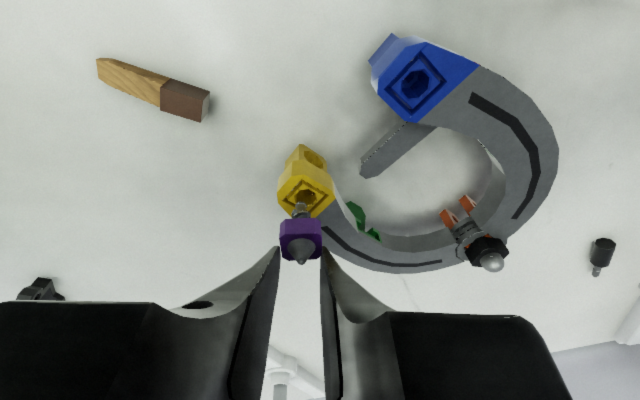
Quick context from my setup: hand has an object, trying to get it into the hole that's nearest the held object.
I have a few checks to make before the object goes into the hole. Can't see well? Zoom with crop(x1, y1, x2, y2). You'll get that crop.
crop(270, 150, 370, 250)
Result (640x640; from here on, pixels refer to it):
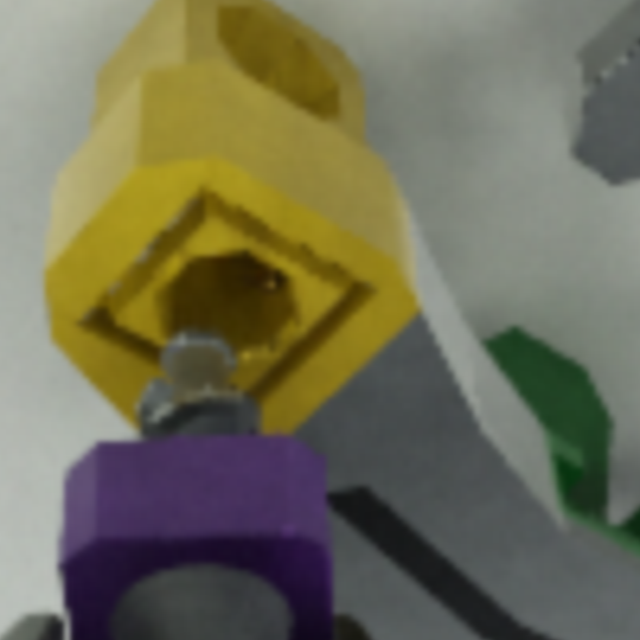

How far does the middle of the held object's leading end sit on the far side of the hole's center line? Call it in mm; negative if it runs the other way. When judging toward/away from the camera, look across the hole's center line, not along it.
3

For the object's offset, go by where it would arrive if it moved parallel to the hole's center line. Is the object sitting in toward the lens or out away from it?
out

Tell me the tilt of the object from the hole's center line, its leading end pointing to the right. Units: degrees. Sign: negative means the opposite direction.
-1

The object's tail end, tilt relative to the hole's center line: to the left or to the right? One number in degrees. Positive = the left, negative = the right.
-1
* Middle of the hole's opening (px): (228,308)
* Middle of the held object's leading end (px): (199,343)
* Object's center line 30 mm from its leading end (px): (200,585)
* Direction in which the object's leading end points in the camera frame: [-0.06, -0.65, 0.76]
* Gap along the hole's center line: 1 mm
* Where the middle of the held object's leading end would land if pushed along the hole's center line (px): (199,332)
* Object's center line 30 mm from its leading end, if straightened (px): (192,586)
